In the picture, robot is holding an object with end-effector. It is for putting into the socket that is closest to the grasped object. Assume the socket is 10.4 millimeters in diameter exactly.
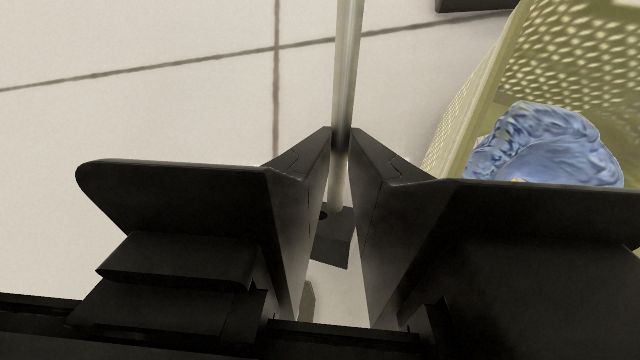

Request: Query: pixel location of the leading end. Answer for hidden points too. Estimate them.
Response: x=334, y=208
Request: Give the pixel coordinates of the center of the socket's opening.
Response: x=319, y=215
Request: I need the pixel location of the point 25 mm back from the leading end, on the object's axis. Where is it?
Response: x=337, y=171
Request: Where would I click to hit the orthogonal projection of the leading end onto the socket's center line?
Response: x=319, y=207
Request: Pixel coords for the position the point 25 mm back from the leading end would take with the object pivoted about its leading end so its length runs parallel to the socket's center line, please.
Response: x=337, y=168
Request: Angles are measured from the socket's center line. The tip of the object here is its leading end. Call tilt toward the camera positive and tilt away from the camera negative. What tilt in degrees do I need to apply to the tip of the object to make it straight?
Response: +10°
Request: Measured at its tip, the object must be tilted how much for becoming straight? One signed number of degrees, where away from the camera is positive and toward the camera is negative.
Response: -10°
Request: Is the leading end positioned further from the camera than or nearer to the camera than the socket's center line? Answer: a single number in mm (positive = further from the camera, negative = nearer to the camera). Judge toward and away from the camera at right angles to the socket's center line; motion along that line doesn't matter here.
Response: -0.2
